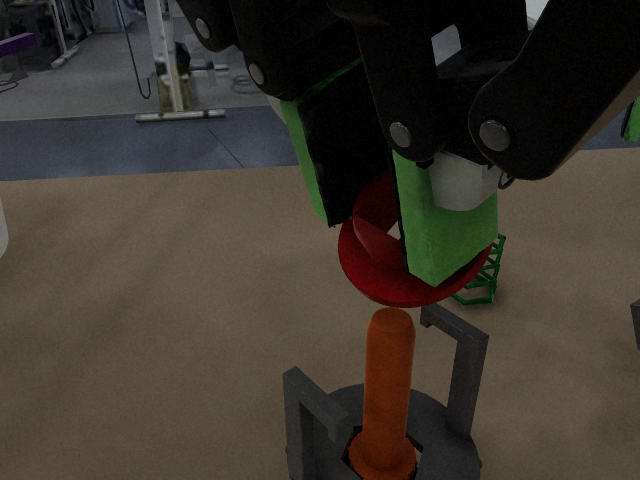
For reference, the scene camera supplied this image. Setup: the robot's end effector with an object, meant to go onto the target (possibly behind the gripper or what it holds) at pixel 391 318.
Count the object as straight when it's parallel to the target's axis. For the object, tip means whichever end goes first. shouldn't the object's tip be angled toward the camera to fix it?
yes

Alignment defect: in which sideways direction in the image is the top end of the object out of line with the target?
Left

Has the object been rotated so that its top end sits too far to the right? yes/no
no

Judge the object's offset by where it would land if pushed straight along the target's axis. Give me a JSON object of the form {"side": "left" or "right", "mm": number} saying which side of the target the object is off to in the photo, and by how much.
{"side": "right", "mm": 4.4}

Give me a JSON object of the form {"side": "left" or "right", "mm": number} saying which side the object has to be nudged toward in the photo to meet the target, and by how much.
{"side": "left", "mm": 4.4}

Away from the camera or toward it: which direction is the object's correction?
Toward the camera.
